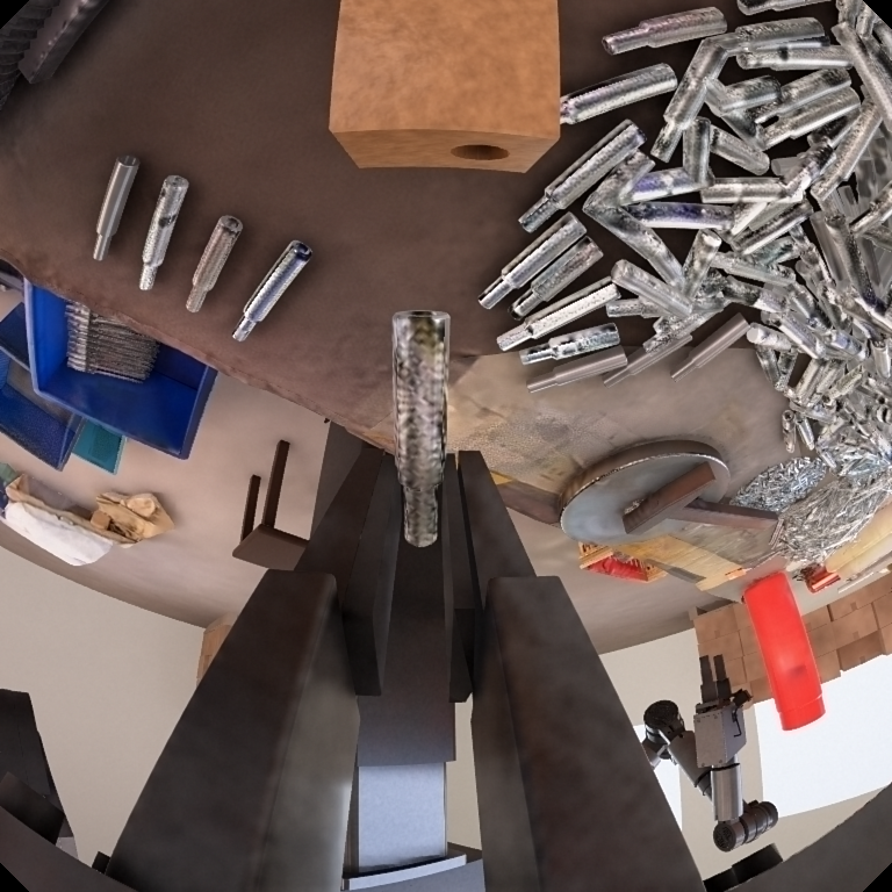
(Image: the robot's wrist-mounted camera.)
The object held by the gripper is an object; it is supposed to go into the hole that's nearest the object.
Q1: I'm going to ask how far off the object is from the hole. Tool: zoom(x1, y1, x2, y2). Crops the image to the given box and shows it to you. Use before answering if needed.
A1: zoom(160, 60, 650, 550)
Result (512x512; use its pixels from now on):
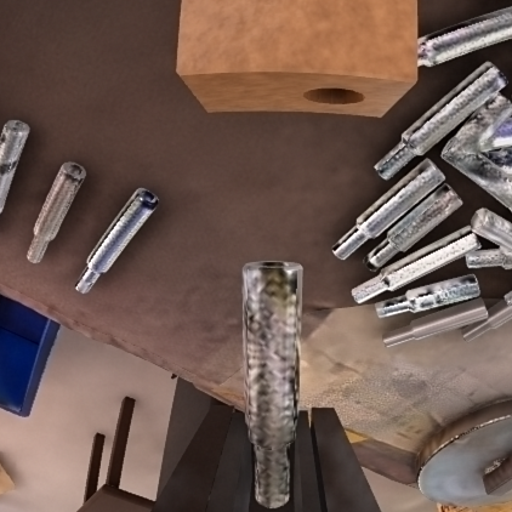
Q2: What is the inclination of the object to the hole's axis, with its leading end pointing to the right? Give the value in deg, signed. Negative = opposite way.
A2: 0
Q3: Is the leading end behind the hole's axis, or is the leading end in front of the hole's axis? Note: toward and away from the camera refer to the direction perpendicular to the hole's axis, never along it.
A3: in front
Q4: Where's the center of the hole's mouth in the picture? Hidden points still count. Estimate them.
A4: (334, 96)
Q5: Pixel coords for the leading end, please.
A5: (272, 264)
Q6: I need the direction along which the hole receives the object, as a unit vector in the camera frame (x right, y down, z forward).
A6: [0.03, -0.91, -0.40]
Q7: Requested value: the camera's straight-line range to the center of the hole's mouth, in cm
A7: 7.5 cm
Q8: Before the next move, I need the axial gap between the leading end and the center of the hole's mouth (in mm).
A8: 27.6 mm
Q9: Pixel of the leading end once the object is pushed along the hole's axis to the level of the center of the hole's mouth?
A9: (277, 83)
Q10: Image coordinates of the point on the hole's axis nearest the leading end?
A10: (328, 261)
